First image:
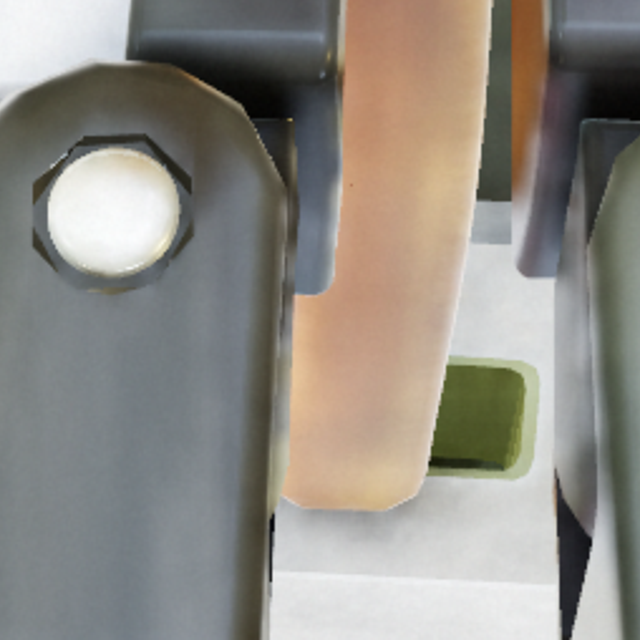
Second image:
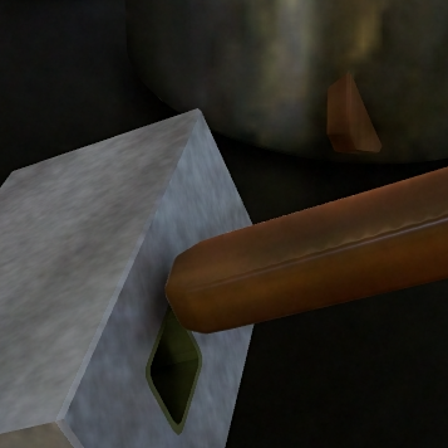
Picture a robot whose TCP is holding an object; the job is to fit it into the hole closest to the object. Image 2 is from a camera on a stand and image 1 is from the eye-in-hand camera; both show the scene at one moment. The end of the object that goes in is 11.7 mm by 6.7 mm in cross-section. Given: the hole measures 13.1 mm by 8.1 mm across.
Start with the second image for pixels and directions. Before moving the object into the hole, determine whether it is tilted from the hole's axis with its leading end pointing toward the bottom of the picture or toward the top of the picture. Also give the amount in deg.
up, 1°
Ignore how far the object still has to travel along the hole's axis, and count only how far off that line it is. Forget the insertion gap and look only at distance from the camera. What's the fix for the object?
Move it toward the camera.
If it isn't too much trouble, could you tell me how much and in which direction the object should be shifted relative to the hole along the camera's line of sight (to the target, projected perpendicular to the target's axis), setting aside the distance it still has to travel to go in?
3 mm toward the camera
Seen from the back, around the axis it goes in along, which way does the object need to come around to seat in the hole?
Clockwise
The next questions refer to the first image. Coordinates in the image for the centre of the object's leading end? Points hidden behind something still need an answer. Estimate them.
[347, 473]
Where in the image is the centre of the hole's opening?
[438, 415]
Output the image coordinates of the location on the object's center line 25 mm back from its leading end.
[360, 333]
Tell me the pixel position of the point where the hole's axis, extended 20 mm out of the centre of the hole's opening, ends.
[454, 306]
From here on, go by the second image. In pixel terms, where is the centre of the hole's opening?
[175, 365]
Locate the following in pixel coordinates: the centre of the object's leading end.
[176, 293]
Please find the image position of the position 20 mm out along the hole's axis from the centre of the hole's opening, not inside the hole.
[342, 325]
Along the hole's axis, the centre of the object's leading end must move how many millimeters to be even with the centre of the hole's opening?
1 mm
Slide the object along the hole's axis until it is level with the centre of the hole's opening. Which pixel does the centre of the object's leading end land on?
[168, 295]
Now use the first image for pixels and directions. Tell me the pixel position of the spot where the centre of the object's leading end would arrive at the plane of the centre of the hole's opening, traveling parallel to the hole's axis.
[347, 479]
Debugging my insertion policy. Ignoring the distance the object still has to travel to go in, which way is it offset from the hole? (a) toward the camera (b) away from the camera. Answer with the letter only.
a
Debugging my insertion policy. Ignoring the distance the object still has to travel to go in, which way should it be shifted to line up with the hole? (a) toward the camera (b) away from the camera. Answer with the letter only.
b
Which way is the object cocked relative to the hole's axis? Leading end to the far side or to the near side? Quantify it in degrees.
near side, 1°
